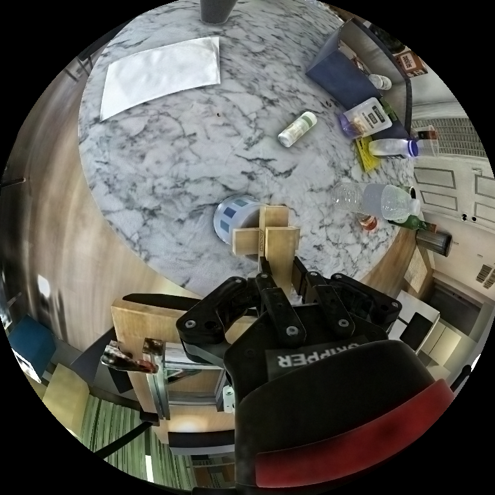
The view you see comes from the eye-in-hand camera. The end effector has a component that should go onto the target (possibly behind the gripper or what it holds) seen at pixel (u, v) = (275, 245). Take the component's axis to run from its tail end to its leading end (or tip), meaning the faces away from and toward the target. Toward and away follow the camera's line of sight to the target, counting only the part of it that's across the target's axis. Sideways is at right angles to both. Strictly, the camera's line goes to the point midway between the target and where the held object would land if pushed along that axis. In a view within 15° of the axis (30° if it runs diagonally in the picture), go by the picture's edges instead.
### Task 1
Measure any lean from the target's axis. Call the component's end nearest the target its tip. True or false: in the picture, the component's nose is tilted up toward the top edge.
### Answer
True
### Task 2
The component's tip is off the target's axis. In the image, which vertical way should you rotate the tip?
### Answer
Down
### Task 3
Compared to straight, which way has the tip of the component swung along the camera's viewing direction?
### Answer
Away from the camera
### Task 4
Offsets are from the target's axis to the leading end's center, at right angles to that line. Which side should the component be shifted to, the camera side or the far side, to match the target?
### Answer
The camera side, 11 mm.
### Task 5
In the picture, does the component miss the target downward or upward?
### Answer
It misses downward in the picture.
